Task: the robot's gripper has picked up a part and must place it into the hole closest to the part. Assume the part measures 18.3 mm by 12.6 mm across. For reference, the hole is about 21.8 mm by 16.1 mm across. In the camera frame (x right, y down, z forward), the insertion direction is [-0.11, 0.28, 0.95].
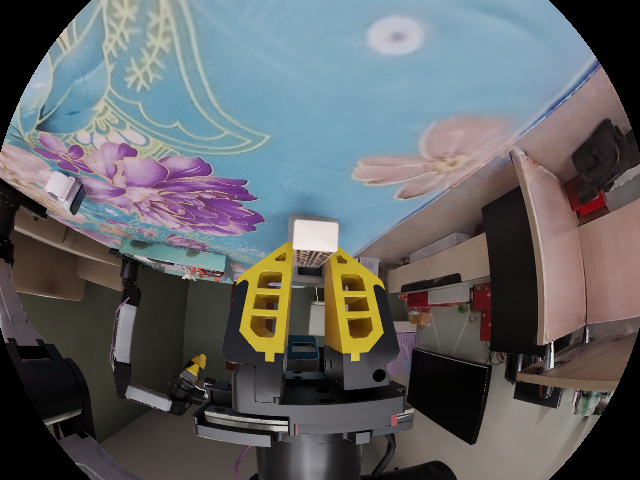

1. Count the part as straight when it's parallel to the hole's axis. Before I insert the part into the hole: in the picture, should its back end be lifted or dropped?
Lifted
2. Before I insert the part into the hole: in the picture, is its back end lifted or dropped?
Dropped
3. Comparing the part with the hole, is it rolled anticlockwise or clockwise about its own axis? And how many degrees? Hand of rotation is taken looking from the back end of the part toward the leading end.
1 degree anticlockwise
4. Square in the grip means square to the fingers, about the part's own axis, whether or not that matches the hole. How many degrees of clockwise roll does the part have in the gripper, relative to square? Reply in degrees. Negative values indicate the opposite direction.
2
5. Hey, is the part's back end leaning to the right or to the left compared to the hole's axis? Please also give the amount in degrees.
1 degree left
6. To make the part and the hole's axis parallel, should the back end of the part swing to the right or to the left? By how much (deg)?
1 degree right
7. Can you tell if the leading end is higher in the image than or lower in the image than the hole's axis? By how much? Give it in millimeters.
4 mm higher
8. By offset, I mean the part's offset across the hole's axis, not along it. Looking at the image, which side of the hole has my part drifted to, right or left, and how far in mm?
Left, 4 mm
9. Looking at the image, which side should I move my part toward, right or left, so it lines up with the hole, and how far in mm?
Right, 4 mm
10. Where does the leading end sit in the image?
(307,258)
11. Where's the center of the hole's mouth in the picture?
(312,265)
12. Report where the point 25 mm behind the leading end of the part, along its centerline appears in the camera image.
(308,254)
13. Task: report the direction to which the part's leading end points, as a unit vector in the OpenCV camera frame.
[-0.10, 0.20, 0.98]
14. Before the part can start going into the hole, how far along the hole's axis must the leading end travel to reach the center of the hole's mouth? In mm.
Can't tell exactly from nearly end-on: roughly 2 to 21 mm. A side view would help.
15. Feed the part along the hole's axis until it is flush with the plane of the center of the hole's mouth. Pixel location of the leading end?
(306,260)
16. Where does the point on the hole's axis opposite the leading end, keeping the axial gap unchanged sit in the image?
(312,264)
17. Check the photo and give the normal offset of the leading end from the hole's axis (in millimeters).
6
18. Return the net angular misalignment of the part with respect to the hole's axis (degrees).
5
